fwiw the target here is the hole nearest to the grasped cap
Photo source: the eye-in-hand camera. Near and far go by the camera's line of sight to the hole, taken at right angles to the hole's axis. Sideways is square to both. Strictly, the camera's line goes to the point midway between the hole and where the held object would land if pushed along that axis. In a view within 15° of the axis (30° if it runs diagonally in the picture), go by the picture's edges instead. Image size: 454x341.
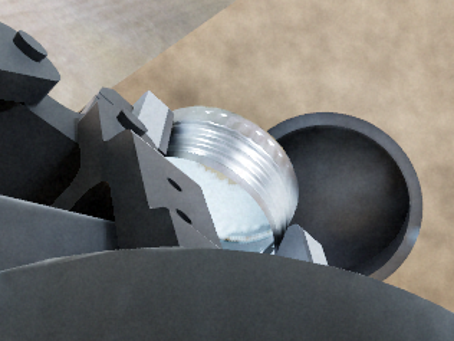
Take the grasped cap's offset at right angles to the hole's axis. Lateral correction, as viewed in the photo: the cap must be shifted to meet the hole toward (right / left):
Right

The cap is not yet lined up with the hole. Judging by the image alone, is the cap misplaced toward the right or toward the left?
Toward the left

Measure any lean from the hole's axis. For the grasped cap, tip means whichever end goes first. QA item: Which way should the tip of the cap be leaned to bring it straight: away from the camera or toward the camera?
The tip should be leaned 24° away from the camera.

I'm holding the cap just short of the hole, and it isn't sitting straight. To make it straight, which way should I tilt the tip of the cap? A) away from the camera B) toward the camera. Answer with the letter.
A

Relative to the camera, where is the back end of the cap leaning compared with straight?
Away from the camera
